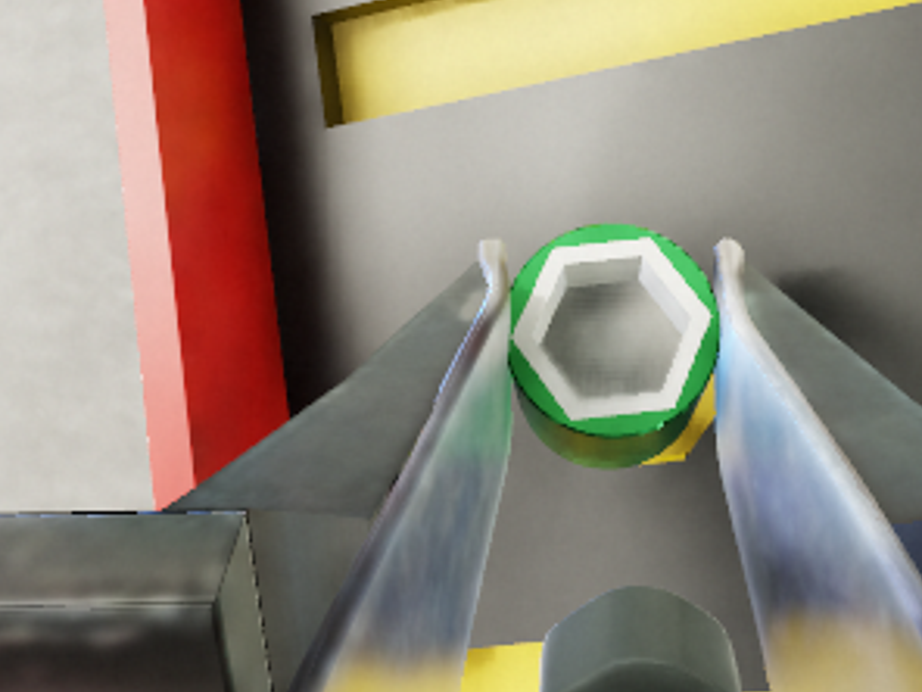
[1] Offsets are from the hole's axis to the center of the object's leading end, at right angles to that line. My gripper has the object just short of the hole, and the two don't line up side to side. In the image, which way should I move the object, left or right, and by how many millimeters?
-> Right, 0.6 mm
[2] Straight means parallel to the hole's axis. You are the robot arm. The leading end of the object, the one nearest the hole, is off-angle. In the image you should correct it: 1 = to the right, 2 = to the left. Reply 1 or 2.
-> 1
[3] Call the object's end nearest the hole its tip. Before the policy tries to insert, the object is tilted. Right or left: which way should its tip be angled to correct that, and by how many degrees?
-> Right, 15 degrees
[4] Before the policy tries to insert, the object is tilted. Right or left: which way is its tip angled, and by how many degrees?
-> Left, 15 degrees
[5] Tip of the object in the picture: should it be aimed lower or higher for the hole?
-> higher
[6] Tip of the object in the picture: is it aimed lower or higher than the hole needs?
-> lower
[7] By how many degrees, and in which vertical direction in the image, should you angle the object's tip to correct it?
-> 16° up
